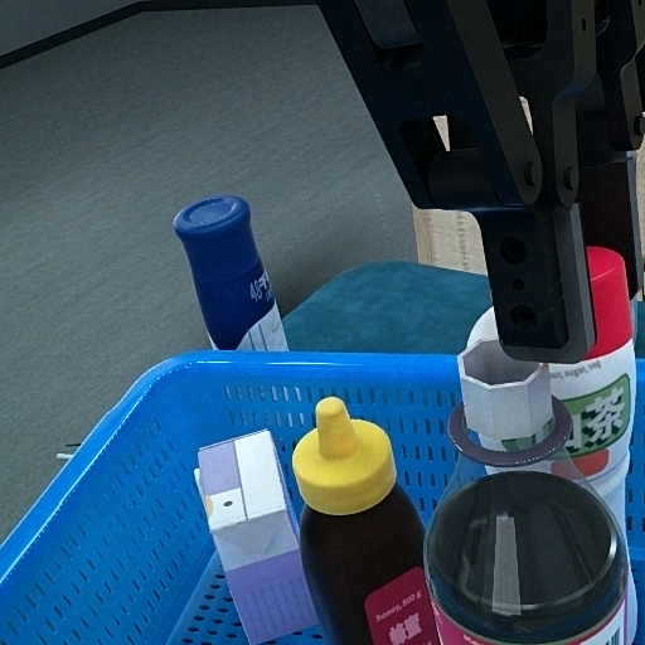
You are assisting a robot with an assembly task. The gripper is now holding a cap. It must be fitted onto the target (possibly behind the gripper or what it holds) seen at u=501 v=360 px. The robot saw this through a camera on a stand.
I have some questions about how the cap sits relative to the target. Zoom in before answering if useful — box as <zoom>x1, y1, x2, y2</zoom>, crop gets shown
<zoom>385, 180, 645, 440</zoom>
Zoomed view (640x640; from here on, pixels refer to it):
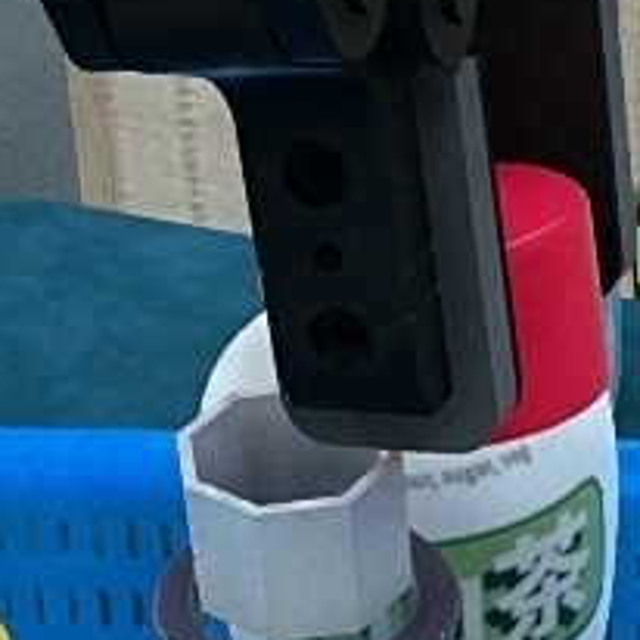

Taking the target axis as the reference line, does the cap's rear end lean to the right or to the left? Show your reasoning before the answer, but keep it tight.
Leading end at (459, 388)
10 mm back along its center line: (445, 301)
If it were straight, that would be at (455, 308)
The difference has a component of 8.0 px to the left
At about 10.11 px/mm, that's 8.0 / 10.11 = 0.8 mm
Its rear end leans asin(0.8 / 10) = 5° that way, so its leading end points to the right
=> left

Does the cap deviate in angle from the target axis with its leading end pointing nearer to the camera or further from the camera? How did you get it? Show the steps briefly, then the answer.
Leading end at (459, 388)
10 mm back along its center line: (445, 301)
If it were straight, that would be at (455, 308)
The difference has a component of 10.1 px further from the camera
At about 5.23 px/mm, that's 10.1 / 5.23 = 1.9 mm
Its rear end leans asin(1.9 / 10) = 11° that way, so its leading end points nearer to the camera
=> nearer
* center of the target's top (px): (287, 445)
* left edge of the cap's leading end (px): (314, 409)
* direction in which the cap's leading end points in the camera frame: [0.24, 0.91, 0.33]
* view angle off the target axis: 54°
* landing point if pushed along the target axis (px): (461, 433)
